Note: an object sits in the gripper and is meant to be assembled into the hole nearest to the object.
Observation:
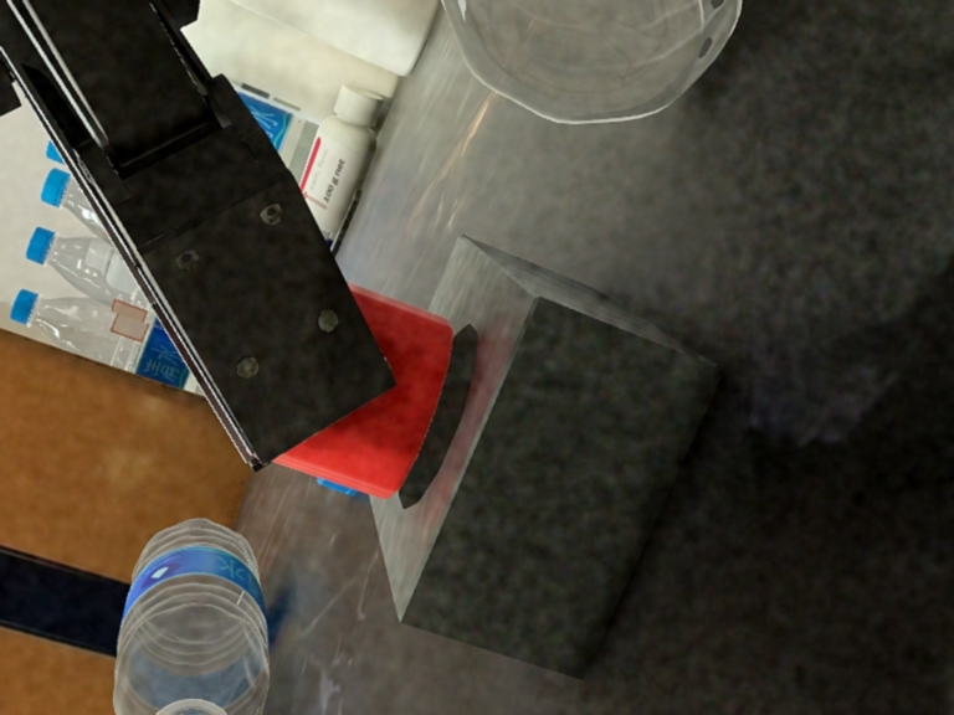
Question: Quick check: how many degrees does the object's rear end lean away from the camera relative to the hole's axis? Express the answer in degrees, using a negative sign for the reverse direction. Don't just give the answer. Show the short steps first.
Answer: If it were straight, the object would be seen about 78° from end-on
It's seen about 82° from end-on
Its rear end leans 82 - 78 = 4° farther from the camera, so its leading end points closer to the camera
Final answer: +4
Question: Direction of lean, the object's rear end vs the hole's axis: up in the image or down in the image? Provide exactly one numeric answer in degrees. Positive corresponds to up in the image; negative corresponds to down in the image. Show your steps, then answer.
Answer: Leading end at (421, 410)
10 mm back along its center line: (371, 393)
If it were straight, that would be at (372, 392)
The difference has a component of 1.3 px down in the image
At about 5.36 px/mm, that's 1.3 / 5.36 = 0.2 mm
Its rear end leans asin(0.2 / 10) = 1° that way, so its leading end points up in the image
Final answer: -1
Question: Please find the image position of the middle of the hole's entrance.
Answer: (436, 415)
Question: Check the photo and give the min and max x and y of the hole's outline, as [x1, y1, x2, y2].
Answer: [398, 324, 477, 509]
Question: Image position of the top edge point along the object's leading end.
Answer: (452, 320)
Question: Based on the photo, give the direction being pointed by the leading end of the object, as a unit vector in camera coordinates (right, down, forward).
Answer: [0.93, 0.32, 0.17]
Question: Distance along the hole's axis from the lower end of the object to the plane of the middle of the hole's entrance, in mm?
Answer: 3.1 mm
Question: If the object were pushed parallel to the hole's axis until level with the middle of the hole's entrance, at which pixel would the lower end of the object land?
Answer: (436, 415)
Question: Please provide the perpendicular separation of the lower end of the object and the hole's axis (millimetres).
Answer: 0.1 mm
